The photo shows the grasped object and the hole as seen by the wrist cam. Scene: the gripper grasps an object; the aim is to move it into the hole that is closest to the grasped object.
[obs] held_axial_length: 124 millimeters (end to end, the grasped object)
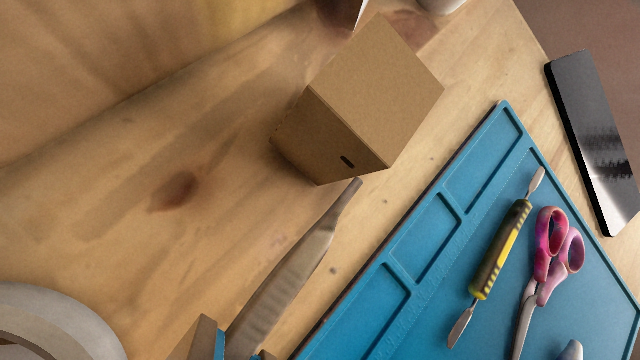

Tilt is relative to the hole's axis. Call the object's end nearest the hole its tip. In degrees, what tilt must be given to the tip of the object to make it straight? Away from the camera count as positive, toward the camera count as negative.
+7°
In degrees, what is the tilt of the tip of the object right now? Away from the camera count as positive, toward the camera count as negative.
-7°
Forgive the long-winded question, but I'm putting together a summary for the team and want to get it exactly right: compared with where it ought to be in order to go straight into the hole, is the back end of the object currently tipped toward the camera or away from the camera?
Away
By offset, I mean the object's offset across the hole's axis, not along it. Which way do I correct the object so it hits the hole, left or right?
left
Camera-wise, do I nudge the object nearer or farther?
farther
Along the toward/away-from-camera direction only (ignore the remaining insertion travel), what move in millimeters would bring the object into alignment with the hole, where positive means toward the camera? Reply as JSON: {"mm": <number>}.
{"mm": -3}
